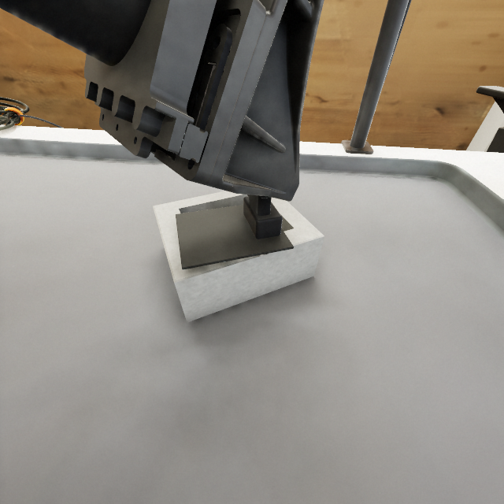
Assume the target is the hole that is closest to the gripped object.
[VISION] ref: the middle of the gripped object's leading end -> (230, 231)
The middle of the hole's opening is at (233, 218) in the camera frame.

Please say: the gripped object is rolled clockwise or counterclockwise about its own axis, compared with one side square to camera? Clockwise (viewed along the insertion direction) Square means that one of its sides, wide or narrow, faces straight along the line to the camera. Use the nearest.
counterclockwise

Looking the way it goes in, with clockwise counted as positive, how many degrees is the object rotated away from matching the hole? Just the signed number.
+8

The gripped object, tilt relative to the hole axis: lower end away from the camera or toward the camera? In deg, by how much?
toward, 1 deg

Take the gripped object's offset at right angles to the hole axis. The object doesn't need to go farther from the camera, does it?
Yes, it does.

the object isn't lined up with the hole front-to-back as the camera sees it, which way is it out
forward, toward the camera

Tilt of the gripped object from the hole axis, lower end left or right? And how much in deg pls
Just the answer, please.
left, 1 deg

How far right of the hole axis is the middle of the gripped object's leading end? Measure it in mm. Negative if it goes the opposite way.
-3

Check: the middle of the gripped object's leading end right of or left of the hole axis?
left

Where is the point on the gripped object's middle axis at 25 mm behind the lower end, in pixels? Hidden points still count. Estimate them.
(228, 199)

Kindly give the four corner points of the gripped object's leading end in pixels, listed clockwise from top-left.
(175, 216), (263, 203), (293, 248), (182, 270)

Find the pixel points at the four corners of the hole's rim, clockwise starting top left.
(178, 208), (258, 191), (294, 228), (198, 255)

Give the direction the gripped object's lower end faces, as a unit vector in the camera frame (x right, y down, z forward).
[-0.02, 0.75, 0.66]

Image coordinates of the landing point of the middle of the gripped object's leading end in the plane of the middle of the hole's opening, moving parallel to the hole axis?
(230, 234)

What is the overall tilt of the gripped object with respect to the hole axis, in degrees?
1 deg

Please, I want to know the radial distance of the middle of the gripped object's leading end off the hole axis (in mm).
21 mm
